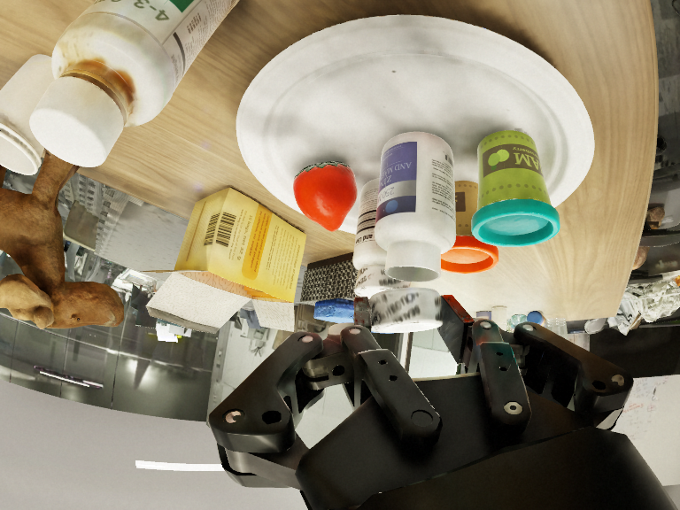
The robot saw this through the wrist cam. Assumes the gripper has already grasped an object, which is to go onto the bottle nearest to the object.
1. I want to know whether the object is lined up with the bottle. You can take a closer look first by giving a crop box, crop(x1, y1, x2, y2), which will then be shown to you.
crop(330, 230, 460, 360)
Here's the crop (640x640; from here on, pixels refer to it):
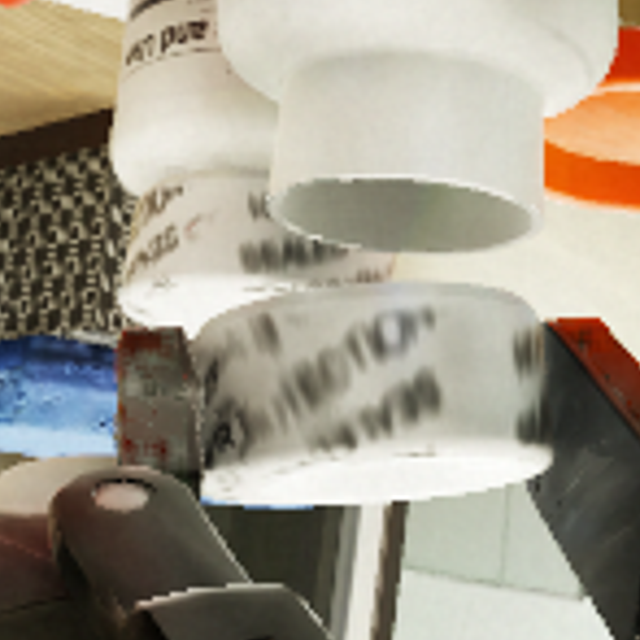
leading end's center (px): [364, 322]
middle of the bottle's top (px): [404, 218]
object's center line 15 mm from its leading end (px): [372, 459]
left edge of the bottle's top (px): [264, 208]
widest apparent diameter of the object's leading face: 346 px
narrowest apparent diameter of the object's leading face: 78 px
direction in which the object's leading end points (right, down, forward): [-0.01, -0.93, 0.35]
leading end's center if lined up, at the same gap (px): [396, 321]
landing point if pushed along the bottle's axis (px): [373, 221]
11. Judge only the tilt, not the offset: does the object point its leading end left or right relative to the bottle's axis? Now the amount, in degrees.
left, 9°
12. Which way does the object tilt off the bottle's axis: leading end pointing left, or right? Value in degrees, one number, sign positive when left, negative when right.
9
